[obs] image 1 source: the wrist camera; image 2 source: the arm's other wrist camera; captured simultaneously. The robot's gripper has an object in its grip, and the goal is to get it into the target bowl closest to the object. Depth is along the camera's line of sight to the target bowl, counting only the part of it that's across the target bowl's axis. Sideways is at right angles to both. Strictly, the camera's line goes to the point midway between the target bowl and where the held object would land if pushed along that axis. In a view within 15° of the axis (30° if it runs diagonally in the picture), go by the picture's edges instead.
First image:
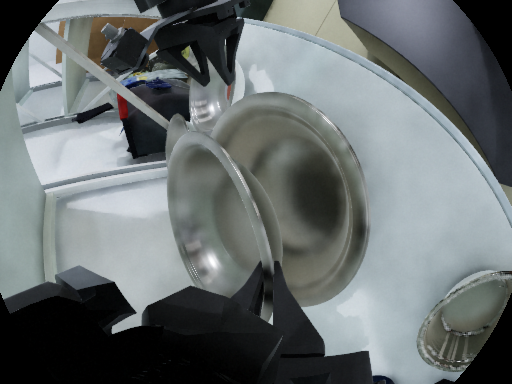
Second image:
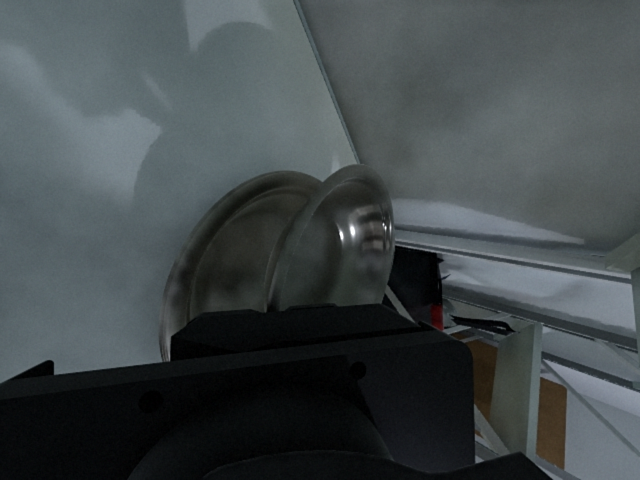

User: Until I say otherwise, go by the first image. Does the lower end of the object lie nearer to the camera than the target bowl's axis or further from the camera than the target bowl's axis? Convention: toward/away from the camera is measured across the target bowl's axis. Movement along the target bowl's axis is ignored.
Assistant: Further

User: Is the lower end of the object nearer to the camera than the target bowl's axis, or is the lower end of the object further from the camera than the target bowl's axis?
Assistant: Further
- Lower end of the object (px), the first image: (240, 225)
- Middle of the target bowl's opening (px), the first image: (254, 210)
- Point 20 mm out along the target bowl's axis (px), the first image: (239, 214)
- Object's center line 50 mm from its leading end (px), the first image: (203, 237)
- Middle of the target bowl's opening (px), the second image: (297, 287)
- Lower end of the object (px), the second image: (312, 266)
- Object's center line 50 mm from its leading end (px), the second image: (349, 278)
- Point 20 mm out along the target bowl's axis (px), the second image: (310, 293)
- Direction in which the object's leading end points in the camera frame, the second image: [-0.79, -0.17, 0.59]
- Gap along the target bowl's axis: 6.4 mm
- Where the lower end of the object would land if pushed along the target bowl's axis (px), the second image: (308, 264)
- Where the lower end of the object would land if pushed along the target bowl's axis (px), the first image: (245, 224)

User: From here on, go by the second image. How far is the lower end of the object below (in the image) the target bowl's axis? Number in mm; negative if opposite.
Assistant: -28.3

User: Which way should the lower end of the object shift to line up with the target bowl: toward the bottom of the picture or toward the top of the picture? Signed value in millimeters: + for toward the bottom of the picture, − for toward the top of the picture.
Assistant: +28.3
